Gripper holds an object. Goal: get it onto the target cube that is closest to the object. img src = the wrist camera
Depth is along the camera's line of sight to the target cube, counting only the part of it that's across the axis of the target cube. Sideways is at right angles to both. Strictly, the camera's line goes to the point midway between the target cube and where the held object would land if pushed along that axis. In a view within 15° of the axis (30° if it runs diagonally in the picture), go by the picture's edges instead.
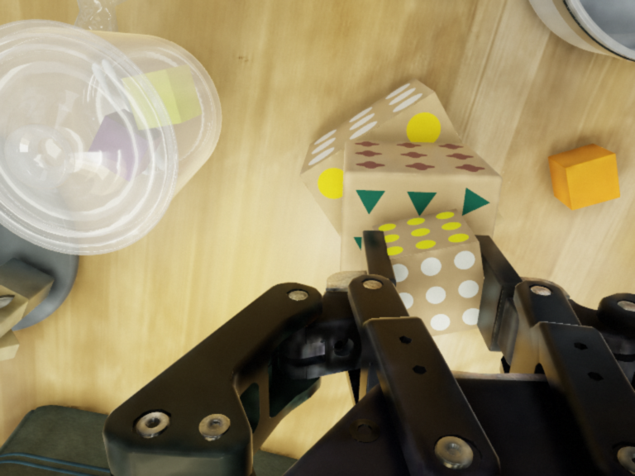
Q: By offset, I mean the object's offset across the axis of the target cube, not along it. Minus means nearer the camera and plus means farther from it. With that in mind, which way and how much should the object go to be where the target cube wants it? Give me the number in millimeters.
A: -2 mm
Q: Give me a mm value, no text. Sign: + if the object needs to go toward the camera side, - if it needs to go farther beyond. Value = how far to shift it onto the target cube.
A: 2
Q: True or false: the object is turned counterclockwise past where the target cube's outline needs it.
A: True
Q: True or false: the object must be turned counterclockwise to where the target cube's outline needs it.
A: False
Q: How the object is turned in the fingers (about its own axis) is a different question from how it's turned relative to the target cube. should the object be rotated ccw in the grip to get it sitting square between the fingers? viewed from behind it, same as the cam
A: no
